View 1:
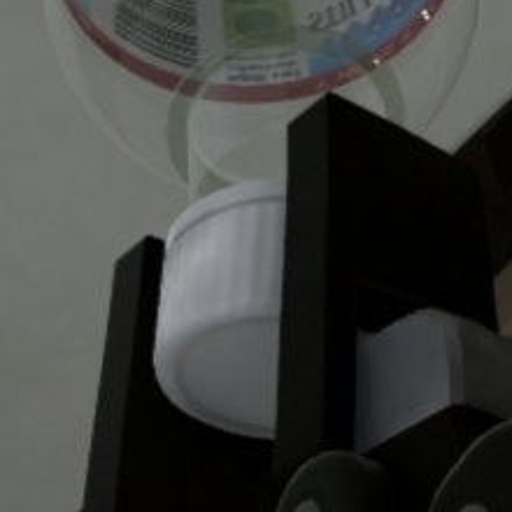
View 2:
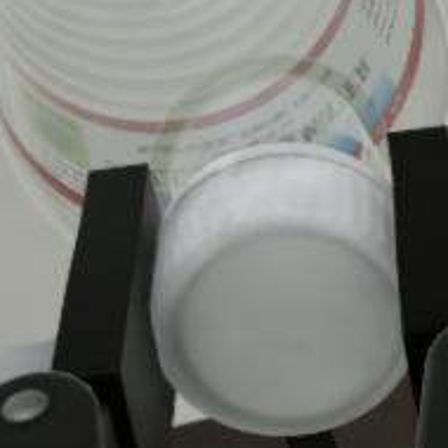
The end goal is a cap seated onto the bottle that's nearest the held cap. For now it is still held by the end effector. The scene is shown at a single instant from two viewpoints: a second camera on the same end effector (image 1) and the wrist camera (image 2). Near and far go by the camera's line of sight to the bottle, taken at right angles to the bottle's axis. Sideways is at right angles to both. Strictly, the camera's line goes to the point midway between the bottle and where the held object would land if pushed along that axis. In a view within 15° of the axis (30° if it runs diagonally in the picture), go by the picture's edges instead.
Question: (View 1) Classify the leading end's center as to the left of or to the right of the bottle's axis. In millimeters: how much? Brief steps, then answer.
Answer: Leading end at (292, 254), bottle at (287, 129)
Gap along the axis ≈ 18.3 mm
Pushed straight on, it lands at (277, 142)
Its miss has a component of 11.2 px left
Scale that way ≈ 8.15 px/mm
Offset = 11.2 / 8.15 = 1.4 mm
Final answer: left, 1.4 mm

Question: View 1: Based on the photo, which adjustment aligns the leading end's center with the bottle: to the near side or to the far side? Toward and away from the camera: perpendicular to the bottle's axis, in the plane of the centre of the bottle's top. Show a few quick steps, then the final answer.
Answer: View 1: leading end at (292, 254), bottle at (287, 129)
View 2: leading end at (286, 254), bottle at (271, 172)
Let g be the gap along the axis, d the offset away from view 1's camera, and s the offset to the right in view 1
s ≈ -1.4 mm
In view 1 it looks 13.5 mm out along the axis: 0.66 g + 0.75 d = 13.5
In view 2 it looks -2.3 mm across the axis (right is positive): -0.87 d + 0.5 s = -2.3
Solving: g = 18.4 mm, d = 1.8 mm
Final answer: near side

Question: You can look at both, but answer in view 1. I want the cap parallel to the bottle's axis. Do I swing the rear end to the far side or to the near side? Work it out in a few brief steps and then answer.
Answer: If it were straight, the cap would be seen about 47° from end-on
It's seen about 57° from end-on
Its rear end leans 57 - 47 = 10° to the far side, so its leading end points to the near side
Final answer: near side

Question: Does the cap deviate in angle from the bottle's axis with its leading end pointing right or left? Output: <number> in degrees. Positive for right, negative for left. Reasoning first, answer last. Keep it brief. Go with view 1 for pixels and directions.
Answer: Leading end at (292, 254)
10 mm back along its center line: (288, 338)
If it were straight, that would be at (301, 327)
The difference has a component of 14.4 px left
At about 9.62 px/mm, that's 14.4 / 9.62 = 1.5 mm
Its rear end leans asin(1.5 / 10) = 9° that way, so its leading end points right
Final answer: 9
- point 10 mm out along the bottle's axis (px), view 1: (295, 187)
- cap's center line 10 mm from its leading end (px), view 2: (285, 306)
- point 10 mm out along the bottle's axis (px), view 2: (289, 211)
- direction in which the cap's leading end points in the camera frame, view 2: [-0.02, -0.38, 0.92]
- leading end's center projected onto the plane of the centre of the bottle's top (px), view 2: (253, 178)

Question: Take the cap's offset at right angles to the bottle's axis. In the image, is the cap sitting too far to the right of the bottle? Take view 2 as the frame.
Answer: No

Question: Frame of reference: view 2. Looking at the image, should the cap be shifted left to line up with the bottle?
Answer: No
